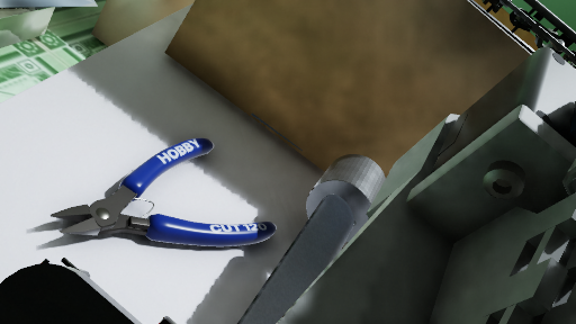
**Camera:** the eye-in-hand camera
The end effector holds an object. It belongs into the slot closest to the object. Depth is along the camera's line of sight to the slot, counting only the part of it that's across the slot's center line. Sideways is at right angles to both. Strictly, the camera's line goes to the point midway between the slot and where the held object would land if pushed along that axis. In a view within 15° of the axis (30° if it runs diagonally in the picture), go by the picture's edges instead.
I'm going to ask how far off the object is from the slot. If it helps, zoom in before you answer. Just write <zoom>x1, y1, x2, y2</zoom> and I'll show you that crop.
<zoom>240, 144, 420, 324</zoom>
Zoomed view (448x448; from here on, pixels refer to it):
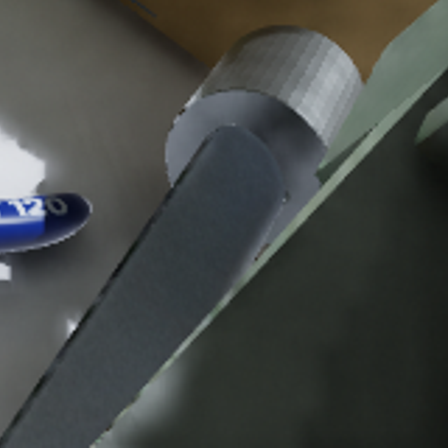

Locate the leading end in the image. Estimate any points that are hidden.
(259, 146)

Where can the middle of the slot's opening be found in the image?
(246, 168)

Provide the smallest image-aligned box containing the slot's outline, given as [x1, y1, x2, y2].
[201, 128, 292, 209]

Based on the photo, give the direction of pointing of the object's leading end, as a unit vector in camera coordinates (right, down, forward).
[0.40, -0.45, 0.80]

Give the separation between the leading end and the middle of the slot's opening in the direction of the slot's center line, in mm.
4 mm

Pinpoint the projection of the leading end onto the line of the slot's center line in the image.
(242, 176)

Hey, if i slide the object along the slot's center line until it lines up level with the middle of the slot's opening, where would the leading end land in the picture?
(263, 139)

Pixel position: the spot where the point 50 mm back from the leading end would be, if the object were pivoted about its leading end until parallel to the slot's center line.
(192, 263)

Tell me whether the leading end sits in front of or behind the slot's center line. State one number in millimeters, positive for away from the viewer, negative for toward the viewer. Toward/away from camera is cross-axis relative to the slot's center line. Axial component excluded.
-9

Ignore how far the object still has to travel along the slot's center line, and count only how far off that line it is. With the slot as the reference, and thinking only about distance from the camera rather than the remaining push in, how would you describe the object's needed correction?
Further from the camera

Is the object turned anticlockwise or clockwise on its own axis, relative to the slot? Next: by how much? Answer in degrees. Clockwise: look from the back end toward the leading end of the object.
Clockwise, 10.2°

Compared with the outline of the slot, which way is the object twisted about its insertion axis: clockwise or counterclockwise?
It's twisted clockwise.

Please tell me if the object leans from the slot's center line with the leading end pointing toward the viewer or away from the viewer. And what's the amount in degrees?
Toward, 7.4°

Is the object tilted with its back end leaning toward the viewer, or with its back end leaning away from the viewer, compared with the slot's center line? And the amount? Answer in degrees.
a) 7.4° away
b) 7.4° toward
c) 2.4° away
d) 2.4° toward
a

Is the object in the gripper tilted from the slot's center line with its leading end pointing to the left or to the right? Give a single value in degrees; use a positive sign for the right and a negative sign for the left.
0.7

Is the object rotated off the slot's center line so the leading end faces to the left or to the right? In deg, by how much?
Right, 0.7°

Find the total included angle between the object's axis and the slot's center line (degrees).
7.4°
